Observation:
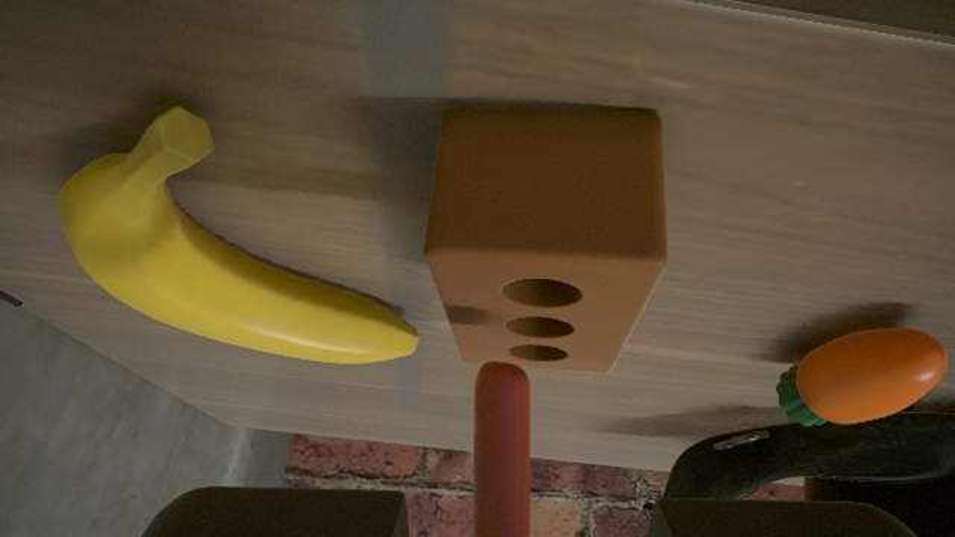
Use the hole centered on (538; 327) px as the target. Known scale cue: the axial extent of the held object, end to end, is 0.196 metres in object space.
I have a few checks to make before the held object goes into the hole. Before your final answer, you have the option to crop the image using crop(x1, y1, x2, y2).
crop(340, 167, 710, 537)
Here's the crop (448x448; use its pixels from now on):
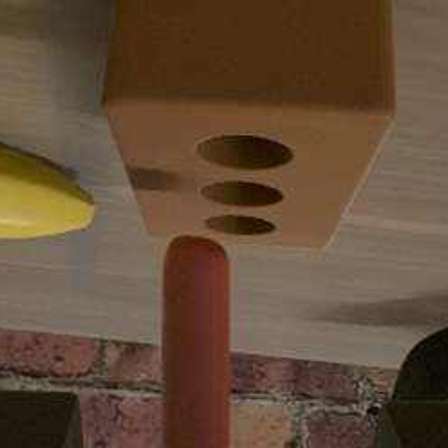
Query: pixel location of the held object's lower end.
(195, 238)
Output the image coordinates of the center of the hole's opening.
(240, 194)
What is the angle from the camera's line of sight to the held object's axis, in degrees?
73
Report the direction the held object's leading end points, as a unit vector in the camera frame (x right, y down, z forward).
[0.10, -0.90, 0.43]
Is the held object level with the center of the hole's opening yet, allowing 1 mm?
No
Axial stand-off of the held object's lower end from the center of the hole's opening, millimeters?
13 mm
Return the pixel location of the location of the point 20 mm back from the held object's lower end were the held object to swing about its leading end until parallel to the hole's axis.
(189, 328)
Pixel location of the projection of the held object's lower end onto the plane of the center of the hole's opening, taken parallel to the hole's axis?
(199, 182)
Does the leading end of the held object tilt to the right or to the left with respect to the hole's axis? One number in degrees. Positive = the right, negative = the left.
1
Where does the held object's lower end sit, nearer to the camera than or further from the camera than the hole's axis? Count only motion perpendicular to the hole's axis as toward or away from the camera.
Nearer
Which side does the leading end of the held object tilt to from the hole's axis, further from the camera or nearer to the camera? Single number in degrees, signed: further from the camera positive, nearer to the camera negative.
2
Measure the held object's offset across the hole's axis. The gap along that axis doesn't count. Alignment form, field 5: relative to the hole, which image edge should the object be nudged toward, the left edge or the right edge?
Right edge
